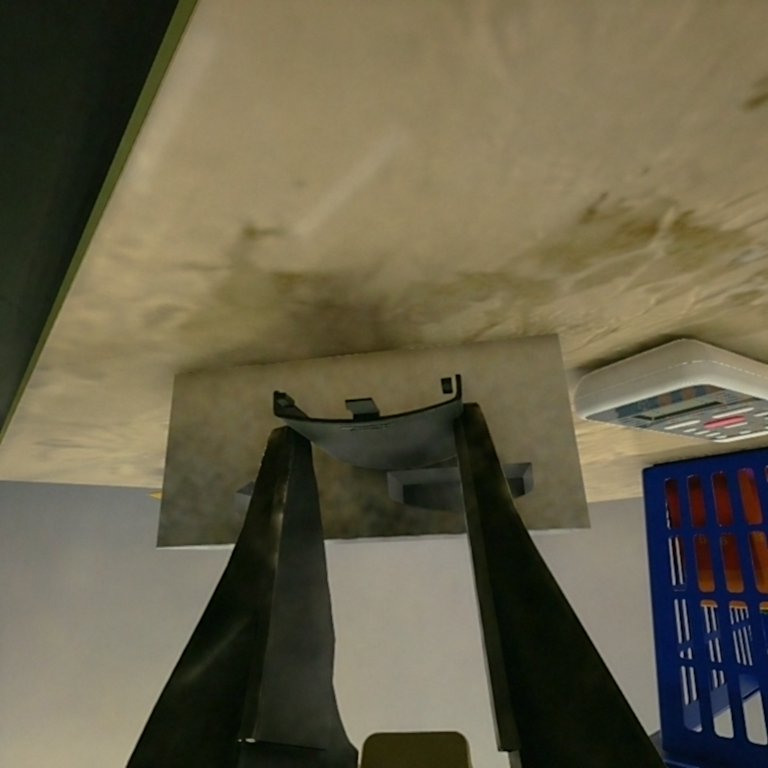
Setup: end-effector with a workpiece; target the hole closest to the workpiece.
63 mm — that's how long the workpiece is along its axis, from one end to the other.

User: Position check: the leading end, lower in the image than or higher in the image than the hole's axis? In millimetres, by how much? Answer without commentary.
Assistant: 10.0 mm higher

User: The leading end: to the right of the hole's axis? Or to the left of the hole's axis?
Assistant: Left

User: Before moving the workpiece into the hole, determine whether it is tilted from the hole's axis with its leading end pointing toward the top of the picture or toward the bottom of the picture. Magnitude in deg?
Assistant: 0°
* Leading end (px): [402, 455]
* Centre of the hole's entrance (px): [459, 488]
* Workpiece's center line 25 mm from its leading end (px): [389, 437]
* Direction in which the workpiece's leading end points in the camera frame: [0.16, 0.32, 0.93]

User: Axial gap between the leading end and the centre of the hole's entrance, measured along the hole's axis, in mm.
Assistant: Unclear from nearly end-on: probably 0 to 9 mm. A side view would settle it.
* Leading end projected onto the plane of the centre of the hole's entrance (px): [402, 456]
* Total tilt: 1°
